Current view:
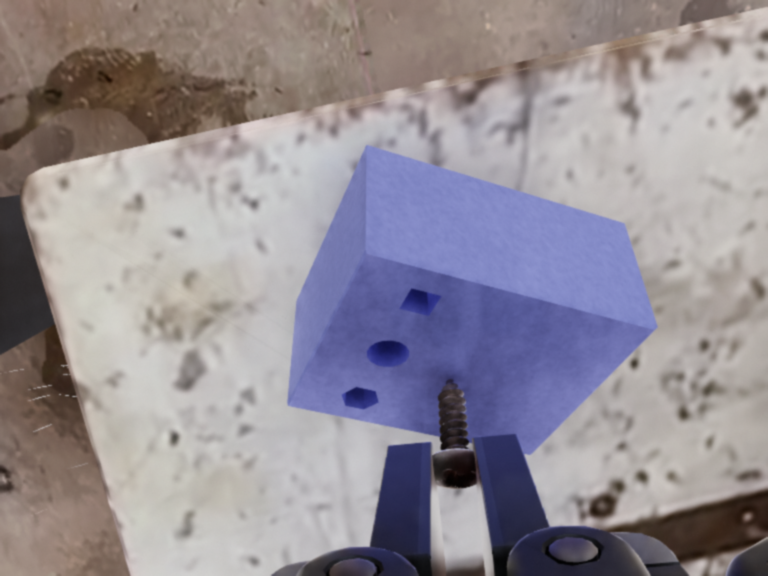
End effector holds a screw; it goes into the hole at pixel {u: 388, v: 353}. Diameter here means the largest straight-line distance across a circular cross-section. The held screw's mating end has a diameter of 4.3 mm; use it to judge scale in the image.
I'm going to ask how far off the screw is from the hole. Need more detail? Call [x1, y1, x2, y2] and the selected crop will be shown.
[310, 290, 550, 530]
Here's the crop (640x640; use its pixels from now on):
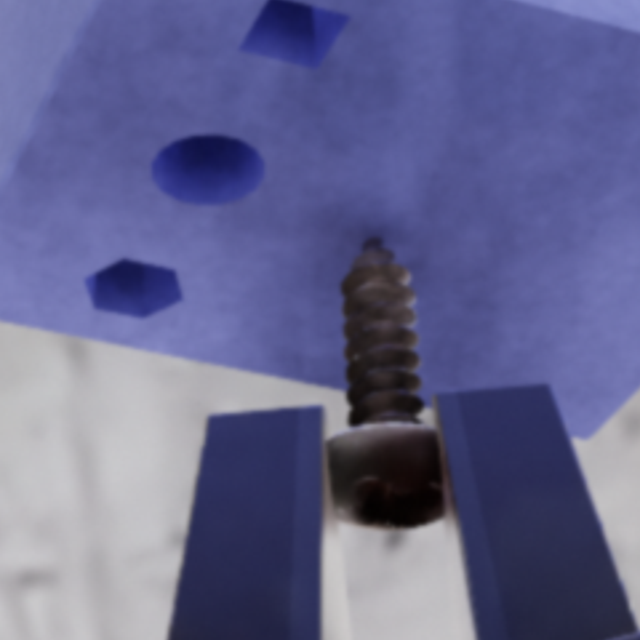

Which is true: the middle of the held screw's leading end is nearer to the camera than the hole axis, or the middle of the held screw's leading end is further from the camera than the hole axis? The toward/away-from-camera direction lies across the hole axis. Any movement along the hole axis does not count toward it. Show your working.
Leading end at (372, 242), hole at (208, 170)
Gap along the axis ≈ 0.2 mm
Pushed straight in, it lands at (372, 239)
Its miss has a component of 76.2 px further from the camera
Scale that way ≈ 10.43 px/mm
Offset = 76.2 / 10.43 = 7.3 mm
=> Further

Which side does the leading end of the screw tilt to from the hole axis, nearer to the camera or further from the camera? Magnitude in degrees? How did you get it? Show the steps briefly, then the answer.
Leading end at (372, 242)
10 mm back along its center line: (382, 394)
If it were straight, that would be at (384, 389)
The difference has a component of 5.7 px further from the camera
At about 9.62 px/mm, that's 5.7 / 9.62 = 0.6 mm
Its tail end leans asin(0.6 / 10) = 3° that way, so its leading end points nearer to the camera
=> Nearer, 3°
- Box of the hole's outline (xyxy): [151, 134, 264, 204]
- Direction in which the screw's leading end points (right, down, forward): [0.00, -0.77, 0.63]
